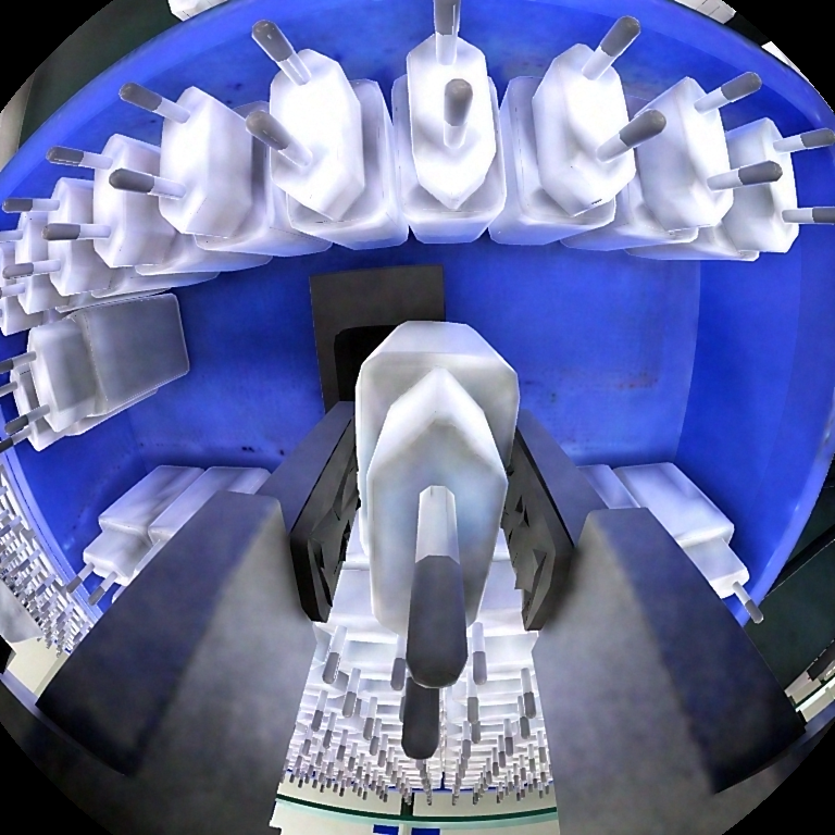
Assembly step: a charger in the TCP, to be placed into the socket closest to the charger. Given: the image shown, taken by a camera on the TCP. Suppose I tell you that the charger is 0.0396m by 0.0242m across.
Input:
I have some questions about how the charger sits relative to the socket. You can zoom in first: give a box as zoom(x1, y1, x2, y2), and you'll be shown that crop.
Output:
zoom(90, 170, 610, 690)
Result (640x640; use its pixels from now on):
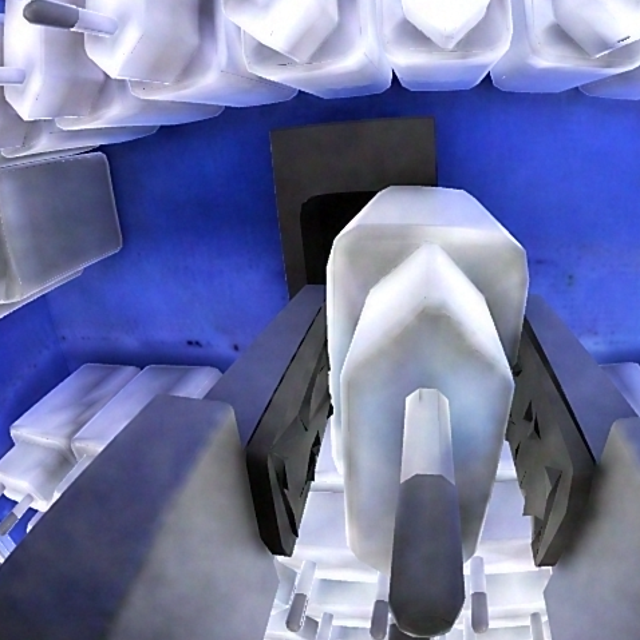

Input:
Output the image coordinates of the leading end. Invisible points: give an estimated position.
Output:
(422, 267)

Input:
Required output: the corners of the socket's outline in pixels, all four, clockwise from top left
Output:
(297, 195), (399, 189), (407, 343), (315, 344)

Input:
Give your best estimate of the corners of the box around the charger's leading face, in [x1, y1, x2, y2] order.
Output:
[371, 183, 478, 343]

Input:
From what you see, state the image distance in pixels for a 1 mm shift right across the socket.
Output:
4.0

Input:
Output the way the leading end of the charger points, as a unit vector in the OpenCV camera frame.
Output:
[0.04, -0.35, 0.94]

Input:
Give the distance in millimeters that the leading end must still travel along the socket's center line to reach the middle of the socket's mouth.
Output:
0.8 mm

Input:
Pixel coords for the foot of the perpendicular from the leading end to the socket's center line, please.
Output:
(353, 273)

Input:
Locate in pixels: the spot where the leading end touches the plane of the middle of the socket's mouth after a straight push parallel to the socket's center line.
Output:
(422, 266)

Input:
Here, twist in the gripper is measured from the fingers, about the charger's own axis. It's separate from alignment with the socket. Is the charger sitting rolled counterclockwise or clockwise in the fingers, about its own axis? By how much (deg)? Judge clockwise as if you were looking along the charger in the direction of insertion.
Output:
Clockwise, 1°

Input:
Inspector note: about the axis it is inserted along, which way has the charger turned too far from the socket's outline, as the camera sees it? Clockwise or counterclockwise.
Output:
clockwise

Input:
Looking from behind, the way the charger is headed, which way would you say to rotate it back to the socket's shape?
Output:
Counterclockwise.

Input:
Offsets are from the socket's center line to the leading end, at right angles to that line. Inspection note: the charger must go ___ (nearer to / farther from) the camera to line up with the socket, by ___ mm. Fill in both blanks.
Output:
Farther from, 6.9 mm

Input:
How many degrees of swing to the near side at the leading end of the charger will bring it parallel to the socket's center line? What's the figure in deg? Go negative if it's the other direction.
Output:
1
